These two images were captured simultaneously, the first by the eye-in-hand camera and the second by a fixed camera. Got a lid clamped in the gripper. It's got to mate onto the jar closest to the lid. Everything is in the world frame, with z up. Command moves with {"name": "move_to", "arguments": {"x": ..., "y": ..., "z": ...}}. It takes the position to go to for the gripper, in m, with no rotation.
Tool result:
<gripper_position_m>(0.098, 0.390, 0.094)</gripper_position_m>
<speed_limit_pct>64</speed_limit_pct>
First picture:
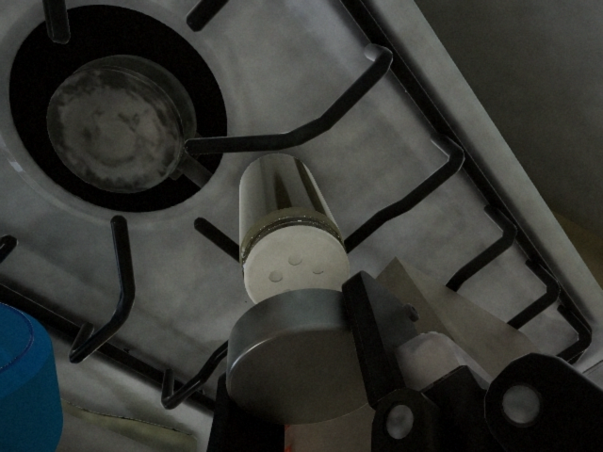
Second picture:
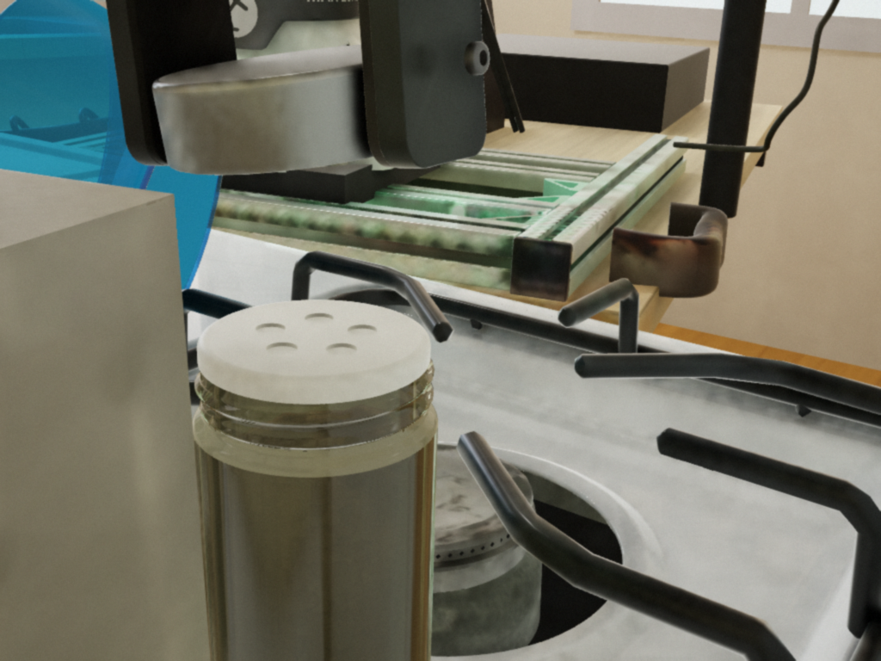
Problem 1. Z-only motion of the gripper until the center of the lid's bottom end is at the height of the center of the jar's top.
{"name": "move_to", "arguments": {"x": 0.098, "y": 0.390, "z": 0.062}}
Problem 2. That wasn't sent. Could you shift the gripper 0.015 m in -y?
{"name": "move_to", "arguments": {"x": 0.098, "y": 0.375, "z": 0.094}}
